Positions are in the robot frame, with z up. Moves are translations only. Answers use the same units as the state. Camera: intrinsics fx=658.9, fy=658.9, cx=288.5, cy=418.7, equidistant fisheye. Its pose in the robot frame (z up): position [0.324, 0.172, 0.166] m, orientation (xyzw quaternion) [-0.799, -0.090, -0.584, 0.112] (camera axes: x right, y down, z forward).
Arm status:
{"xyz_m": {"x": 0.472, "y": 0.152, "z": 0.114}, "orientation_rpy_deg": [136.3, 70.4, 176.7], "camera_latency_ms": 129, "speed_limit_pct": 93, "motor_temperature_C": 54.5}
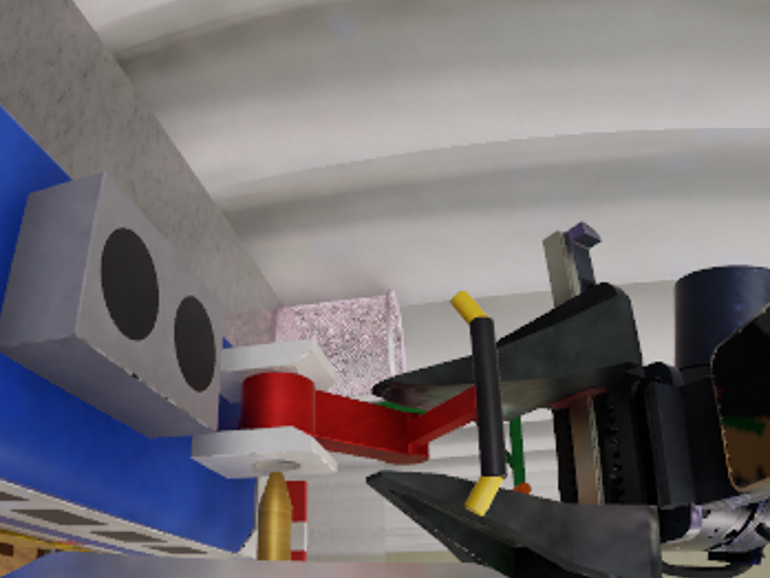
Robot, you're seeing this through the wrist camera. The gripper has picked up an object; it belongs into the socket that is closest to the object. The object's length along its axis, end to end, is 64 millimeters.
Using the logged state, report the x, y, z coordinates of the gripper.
{"x": 0.472, "y": 0.152, "z": 0.114}
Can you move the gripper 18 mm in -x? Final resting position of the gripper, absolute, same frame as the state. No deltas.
{"x": 0.454, "y": 0.152, "z": 0.114}
